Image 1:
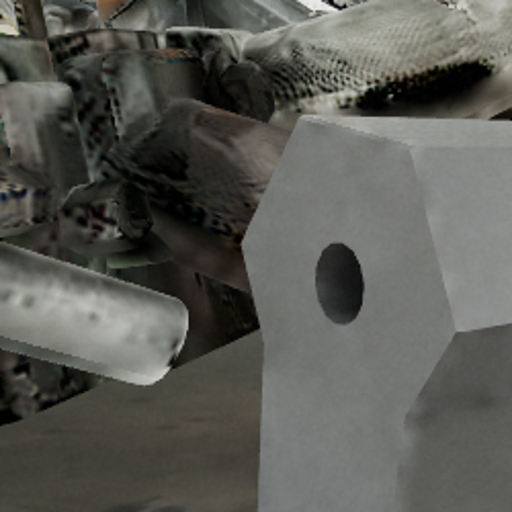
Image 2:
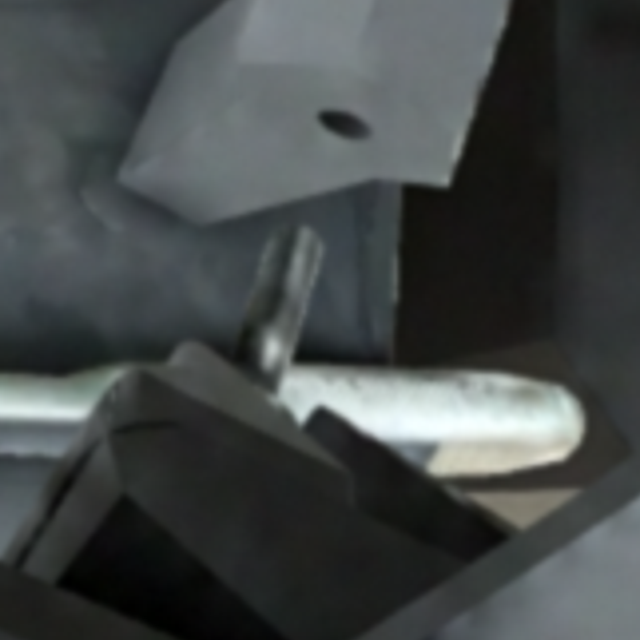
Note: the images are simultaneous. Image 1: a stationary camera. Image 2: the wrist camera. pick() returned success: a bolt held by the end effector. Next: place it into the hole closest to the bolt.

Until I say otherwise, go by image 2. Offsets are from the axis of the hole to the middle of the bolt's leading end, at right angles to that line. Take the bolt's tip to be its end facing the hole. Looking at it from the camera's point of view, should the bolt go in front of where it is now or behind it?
front
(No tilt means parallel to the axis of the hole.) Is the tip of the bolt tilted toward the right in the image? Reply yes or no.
no
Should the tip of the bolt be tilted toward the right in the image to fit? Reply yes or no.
yes
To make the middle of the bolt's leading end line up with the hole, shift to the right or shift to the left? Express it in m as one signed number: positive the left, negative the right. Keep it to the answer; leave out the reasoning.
-0.0004
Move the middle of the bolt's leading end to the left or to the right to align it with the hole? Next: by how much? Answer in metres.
0.0004 m right
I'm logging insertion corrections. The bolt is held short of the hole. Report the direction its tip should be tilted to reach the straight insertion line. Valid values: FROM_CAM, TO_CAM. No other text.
TO_CAM
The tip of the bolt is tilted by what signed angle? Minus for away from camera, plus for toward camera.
-25°
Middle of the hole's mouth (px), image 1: [339, 283]
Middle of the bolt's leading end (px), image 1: [164, 343]
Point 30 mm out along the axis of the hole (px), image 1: [20, 322]
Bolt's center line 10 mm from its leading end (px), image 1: [52, 310]
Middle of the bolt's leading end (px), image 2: [296, 242]
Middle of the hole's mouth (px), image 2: [345, 125]
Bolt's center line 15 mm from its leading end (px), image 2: [273, 317]
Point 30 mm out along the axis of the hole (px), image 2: [273, 307]
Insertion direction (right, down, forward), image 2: [0.37, -0.91, 0.20]
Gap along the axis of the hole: 0.0185 m
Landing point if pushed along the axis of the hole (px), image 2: [339, 133]
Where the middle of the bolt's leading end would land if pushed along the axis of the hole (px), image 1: [342, 316]
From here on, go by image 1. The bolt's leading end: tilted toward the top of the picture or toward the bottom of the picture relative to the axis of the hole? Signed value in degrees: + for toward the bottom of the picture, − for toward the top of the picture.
25
